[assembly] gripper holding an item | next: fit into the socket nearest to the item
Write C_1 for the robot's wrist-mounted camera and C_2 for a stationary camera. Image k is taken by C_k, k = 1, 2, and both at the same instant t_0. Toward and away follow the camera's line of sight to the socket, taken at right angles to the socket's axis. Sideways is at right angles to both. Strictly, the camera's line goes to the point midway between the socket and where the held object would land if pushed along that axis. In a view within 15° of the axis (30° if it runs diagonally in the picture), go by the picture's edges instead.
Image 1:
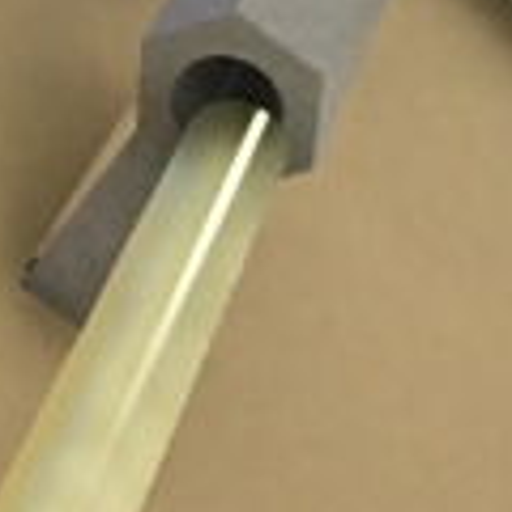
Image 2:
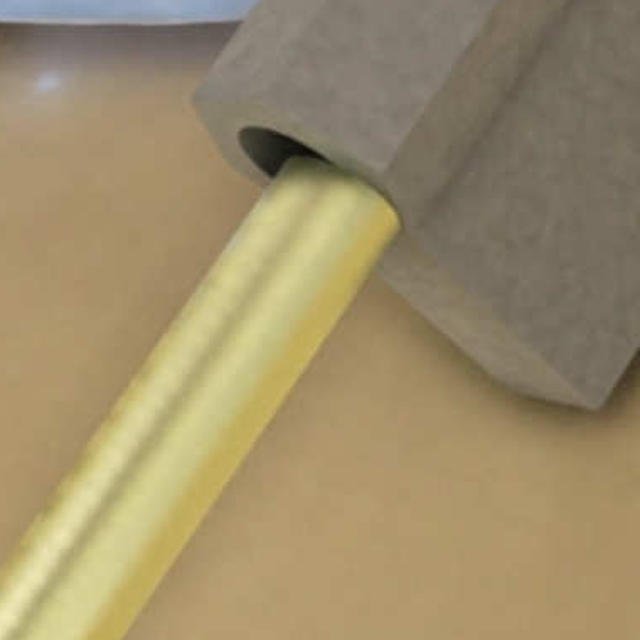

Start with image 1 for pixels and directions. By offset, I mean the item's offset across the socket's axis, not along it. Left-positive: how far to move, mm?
3 mm

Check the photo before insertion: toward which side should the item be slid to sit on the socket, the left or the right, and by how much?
The left, 3 mm

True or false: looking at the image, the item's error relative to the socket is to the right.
True

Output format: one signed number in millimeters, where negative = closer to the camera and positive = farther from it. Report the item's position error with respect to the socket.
4
